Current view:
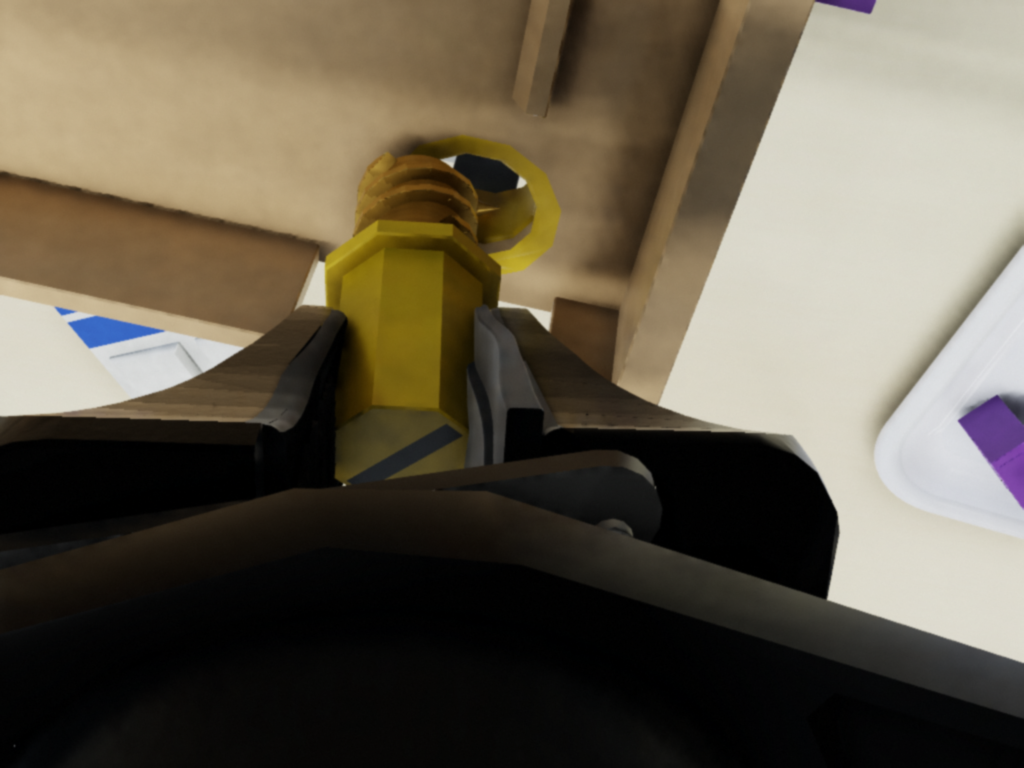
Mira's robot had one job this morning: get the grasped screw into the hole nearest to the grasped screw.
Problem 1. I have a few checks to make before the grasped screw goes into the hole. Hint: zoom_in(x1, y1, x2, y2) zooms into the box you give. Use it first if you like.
zoom_in(120, 40, 710, 630)
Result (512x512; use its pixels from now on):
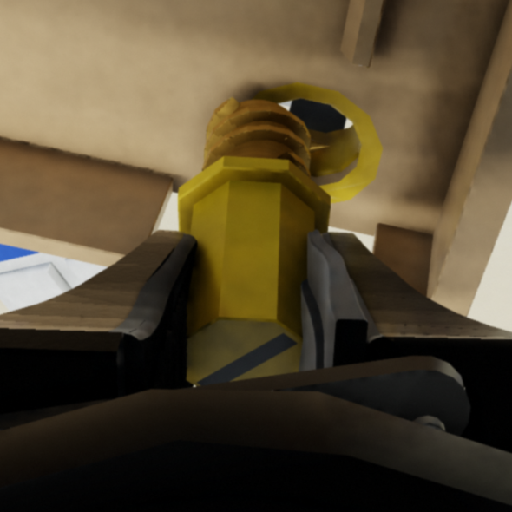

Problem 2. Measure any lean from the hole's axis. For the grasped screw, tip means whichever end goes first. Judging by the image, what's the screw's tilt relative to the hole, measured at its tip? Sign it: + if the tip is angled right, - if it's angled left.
-9°

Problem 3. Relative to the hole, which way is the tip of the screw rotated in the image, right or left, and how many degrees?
Left, 9 degrees

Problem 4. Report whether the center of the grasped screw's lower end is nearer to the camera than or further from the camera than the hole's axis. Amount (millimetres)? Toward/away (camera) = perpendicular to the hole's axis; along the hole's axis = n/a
nearer, 3.4 mm

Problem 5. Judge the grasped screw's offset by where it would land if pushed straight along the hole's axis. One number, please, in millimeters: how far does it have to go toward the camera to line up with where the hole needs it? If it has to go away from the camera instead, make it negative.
-3.4 mm

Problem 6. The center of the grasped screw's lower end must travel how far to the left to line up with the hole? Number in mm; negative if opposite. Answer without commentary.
-9.0

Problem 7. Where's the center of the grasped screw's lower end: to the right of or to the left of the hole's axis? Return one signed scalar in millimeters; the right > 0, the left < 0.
-9.0
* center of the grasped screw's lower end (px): x=258, y=130
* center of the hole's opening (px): x=306, y=147
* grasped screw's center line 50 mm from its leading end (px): x=246, y=351
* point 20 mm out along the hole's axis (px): x=287, y=219
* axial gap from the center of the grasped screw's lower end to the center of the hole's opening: 3.7 mm
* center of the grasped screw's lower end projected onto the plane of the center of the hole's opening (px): x=262, y=118
